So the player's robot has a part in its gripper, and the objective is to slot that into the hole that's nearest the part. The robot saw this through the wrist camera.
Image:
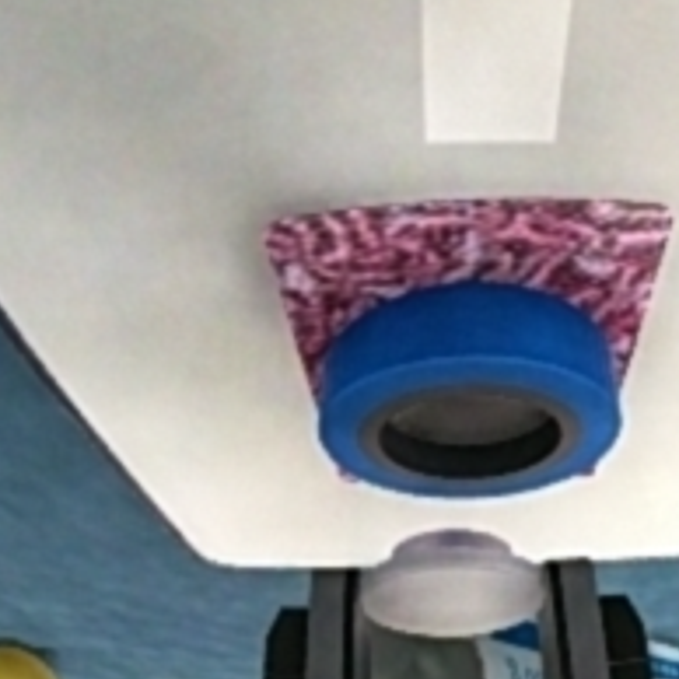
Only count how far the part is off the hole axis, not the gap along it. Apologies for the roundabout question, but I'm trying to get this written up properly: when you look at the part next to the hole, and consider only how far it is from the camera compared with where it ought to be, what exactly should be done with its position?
Move it closer to the camera

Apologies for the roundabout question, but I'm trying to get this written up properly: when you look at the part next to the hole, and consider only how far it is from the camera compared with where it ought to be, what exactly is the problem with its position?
It's too far from the camera

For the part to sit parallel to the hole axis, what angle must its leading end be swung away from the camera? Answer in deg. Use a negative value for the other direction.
-6

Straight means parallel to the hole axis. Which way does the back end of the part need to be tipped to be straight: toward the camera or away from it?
The back end needs to be tipped away from the camera.

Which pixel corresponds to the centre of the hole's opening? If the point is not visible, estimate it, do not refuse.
(470, 441)

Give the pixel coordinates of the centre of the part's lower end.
(451, 556)

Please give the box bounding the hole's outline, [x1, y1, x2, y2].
[378, 395, 562, 478]

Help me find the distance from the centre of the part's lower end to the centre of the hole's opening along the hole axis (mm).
18.8 mm

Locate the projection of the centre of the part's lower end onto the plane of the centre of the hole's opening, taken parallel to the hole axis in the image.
(448, 450)

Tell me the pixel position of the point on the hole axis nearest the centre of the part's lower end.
(474, 549)
